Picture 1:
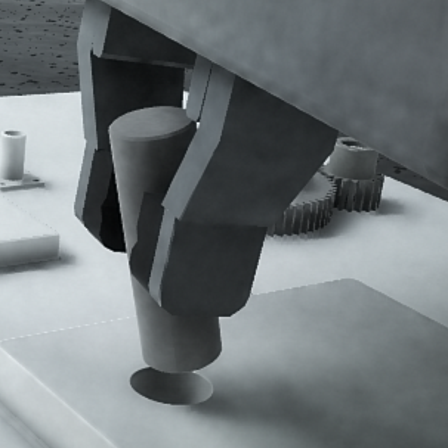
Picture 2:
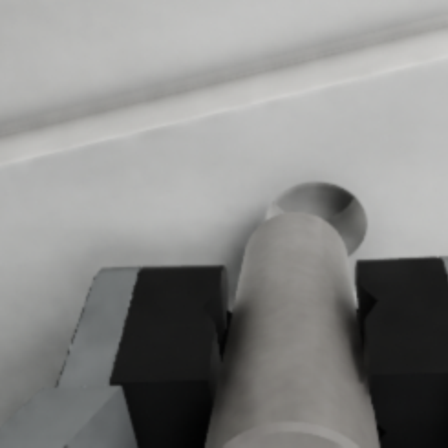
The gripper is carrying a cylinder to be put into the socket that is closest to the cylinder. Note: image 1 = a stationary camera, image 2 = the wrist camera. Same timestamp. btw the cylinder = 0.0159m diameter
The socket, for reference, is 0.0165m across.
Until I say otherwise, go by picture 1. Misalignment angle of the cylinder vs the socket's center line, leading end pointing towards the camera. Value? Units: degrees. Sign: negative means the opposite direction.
-7
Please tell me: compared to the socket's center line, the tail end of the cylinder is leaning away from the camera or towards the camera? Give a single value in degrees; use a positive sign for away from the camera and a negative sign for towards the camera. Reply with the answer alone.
-7
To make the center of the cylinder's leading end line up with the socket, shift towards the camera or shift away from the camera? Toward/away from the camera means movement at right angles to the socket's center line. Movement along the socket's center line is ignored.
away
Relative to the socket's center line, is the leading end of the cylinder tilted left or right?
right
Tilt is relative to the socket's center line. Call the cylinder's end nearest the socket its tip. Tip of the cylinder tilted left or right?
Right
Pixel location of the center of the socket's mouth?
[171, 384]
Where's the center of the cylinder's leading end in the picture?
[182, 352]
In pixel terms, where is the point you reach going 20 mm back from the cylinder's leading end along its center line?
[170, 264]
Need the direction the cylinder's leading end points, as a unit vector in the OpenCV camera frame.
[0.15, 0.88, 0.46]
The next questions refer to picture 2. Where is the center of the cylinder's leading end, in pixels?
[295, 260]
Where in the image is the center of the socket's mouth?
[315, 226]
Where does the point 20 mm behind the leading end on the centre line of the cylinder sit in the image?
[294, 327]
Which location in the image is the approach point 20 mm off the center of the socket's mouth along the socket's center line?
[320, 312]
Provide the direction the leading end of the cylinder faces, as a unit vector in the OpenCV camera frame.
[0.02, -0.15, 0.99]
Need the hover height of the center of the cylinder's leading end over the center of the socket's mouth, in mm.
9
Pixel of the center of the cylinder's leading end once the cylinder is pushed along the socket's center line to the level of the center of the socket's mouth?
[295, 226]
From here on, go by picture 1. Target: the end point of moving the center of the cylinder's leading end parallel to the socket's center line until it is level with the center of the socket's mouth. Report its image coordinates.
[177, 392]
